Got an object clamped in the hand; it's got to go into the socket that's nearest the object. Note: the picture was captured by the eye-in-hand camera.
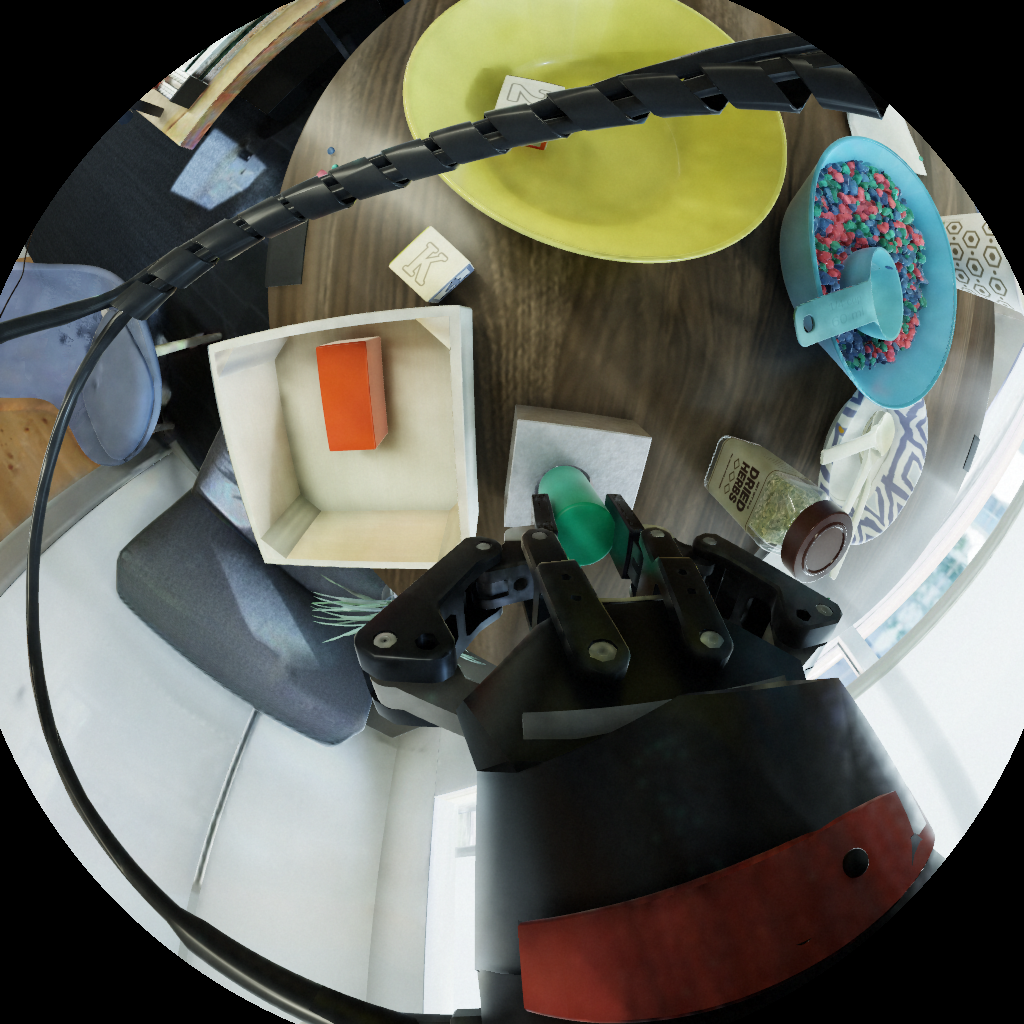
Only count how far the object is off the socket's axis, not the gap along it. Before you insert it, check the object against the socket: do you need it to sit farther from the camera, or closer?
Farther

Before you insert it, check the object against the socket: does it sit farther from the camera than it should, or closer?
Closer

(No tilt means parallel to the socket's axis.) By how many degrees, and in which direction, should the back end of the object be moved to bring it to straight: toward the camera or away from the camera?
9°, away from the camera
